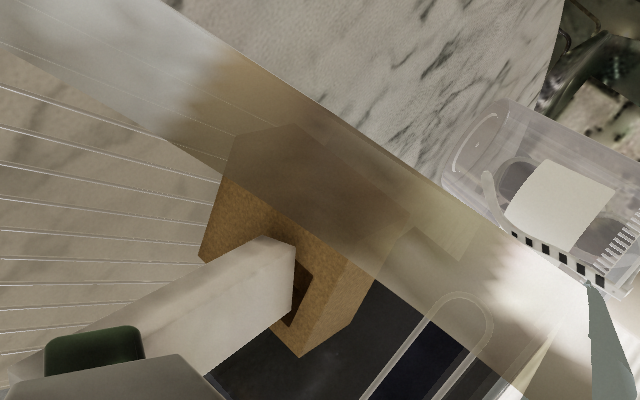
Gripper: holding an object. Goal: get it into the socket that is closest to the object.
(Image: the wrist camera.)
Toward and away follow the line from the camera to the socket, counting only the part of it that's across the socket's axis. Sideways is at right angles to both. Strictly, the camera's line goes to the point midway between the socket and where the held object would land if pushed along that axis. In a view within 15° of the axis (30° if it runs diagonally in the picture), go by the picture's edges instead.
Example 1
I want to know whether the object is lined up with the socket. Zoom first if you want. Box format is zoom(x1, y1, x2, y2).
zoom(40, 120, 320, 400)
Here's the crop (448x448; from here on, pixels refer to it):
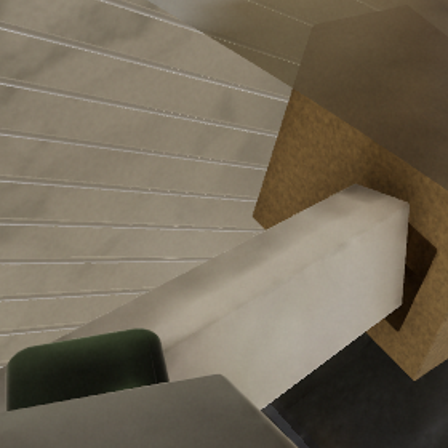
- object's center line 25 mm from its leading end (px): [308, 288]
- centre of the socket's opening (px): [392, 268]

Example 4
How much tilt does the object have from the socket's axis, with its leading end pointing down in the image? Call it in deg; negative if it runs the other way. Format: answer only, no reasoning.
-4

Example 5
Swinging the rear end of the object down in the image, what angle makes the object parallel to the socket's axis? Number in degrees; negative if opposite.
-4
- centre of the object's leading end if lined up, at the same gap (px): [387, 271]
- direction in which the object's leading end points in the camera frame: [0.52, -0.27, 0.81]
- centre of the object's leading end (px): [379, 243]
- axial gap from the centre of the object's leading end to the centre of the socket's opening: 1.6 mm
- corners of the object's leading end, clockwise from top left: [355, 181], [411, 202], [403, 305], [349, 282]

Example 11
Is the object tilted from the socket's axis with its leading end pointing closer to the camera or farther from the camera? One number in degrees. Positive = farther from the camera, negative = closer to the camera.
5

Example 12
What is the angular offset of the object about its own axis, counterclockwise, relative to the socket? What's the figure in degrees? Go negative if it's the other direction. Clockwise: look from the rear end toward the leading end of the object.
20

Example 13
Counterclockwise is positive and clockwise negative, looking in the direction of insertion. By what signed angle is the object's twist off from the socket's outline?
+20°
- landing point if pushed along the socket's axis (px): [384, 241]
